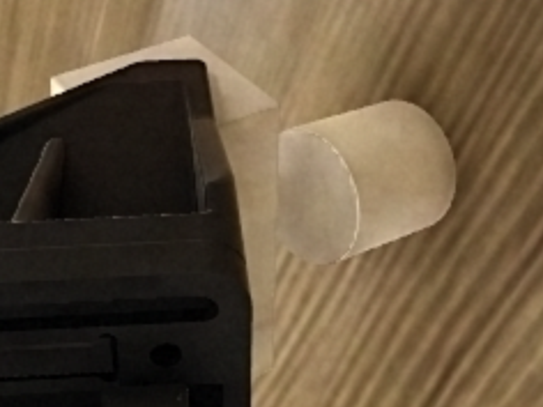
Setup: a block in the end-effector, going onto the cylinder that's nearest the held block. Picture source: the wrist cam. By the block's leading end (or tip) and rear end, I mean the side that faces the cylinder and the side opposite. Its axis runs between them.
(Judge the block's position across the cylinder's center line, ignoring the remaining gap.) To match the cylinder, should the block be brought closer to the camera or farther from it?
Farther

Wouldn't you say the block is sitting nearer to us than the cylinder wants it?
Yes

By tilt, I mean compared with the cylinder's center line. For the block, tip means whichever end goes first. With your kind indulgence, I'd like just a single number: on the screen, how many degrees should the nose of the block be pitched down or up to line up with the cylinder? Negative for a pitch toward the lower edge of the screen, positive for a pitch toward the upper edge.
-3°

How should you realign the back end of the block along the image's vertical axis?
Tilt it up

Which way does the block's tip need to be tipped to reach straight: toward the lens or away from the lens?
Away from the lens, by 12°.

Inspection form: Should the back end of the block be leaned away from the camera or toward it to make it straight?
The back end should be leaned 12° toward the camera.

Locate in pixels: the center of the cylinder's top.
[305, 198]

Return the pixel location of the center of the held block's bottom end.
[233, 208]

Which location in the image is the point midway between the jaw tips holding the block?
[173, 217]

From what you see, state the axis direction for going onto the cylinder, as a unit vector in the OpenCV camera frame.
[0.75, -0.24, 0.61]

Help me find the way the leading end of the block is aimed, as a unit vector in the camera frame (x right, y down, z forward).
[0.84, -0.32, 0.44]

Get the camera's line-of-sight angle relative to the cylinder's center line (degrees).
49°

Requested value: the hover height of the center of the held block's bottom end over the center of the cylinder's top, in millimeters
20.1 mm

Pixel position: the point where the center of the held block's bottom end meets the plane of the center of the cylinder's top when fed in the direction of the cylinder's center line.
[308, 183]
